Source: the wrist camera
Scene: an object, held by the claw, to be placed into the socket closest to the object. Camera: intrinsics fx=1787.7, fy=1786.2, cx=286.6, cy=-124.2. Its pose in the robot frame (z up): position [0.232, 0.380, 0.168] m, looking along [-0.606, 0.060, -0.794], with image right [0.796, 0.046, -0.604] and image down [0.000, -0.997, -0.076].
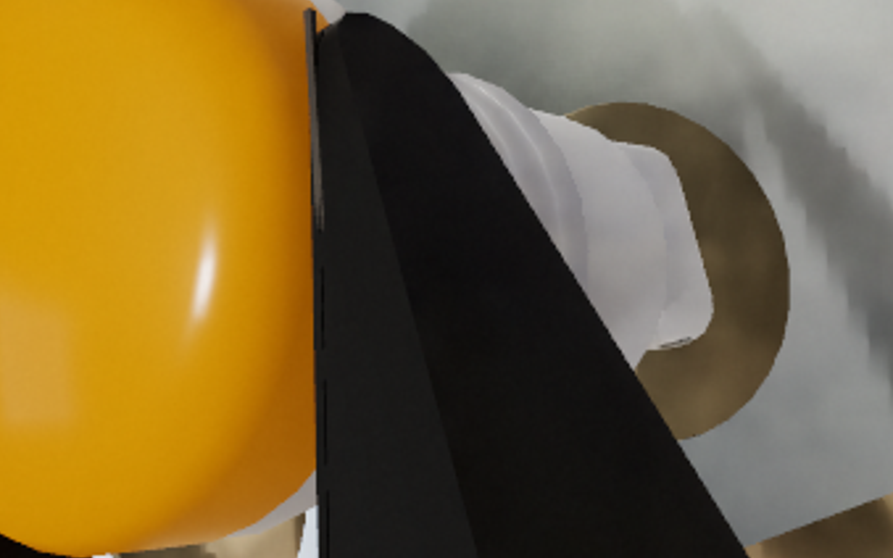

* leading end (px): (611, 267)
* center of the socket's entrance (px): (628, 270)
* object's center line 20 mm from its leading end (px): (425, 255)
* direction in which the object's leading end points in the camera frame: [0.65, 0.19, 0.74]
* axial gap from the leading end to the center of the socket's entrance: 2 mm
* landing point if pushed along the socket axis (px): (624, 264)
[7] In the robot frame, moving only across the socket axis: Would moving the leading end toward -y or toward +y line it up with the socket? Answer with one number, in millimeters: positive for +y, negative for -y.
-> 0
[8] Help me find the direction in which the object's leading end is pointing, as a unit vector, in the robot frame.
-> [0.07, -0.12, -0.99]
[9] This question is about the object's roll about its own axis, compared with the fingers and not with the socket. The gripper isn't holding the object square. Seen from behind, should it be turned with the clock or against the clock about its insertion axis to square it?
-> It should be turned against the clock.
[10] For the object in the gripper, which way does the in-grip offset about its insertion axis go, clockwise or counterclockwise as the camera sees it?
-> clockwise
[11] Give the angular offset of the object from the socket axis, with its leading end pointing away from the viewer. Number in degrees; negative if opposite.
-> -2
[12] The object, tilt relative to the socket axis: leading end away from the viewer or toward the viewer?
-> toward
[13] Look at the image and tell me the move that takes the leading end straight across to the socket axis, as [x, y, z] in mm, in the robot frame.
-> [0.3, -0.4, 0.0]
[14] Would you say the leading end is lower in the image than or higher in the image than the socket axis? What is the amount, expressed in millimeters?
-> 0 mm
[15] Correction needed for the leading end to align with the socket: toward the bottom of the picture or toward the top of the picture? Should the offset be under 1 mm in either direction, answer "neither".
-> neither
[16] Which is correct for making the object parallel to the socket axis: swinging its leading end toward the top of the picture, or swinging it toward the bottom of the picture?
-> up
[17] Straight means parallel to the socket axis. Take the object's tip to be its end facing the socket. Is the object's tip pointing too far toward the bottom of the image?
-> Yes
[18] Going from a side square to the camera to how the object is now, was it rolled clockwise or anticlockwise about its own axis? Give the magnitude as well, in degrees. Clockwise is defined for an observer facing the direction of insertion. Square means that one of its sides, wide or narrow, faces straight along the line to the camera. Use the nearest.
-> 19° anticlockwise
